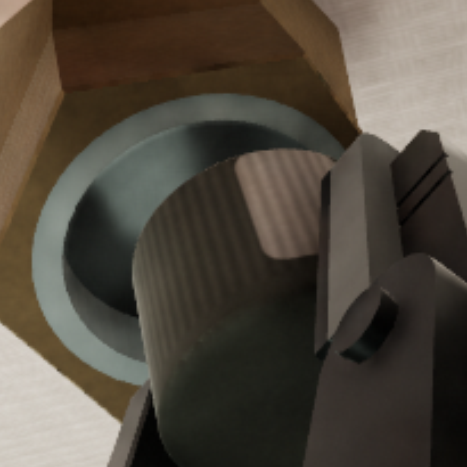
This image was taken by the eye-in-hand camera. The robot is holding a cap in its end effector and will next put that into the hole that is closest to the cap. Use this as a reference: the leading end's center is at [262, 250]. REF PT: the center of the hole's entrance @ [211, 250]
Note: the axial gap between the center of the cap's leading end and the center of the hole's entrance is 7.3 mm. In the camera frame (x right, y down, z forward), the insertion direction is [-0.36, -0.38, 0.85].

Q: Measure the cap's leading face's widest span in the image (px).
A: 259

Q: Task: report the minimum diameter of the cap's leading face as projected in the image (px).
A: 187

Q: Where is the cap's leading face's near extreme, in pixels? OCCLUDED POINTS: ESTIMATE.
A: [221, 157]

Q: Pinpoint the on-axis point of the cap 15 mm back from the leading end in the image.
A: [294, 341]

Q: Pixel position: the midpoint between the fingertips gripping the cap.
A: [316, 340]

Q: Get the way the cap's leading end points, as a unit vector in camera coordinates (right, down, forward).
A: [-0.33, -0.55, 0.77]

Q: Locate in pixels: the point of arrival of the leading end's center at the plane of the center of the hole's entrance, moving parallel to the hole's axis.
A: [248, 222]

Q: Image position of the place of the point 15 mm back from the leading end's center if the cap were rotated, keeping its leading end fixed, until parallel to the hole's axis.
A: [296, 320]

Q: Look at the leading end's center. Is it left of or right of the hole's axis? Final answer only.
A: Right

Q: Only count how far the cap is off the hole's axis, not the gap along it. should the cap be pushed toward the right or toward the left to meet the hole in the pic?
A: toward the left

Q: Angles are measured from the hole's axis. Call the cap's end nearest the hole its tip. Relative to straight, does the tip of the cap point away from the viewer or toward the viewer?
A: toward

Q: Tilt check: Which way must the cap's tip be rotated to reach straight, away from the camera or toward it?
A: The tip must be rotated 10.0° away from the camera.

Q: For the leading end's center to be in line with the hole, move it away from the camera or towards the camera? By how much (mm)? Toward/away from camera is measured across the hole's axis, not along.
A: 1.5 mm away

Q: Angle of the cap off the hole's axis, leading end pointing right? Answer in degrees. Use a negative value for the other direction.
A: 4.3

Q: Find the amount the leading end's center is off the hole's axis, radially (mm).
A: 5.9

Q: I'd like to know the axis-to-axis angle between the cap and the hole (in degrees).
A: 10.9
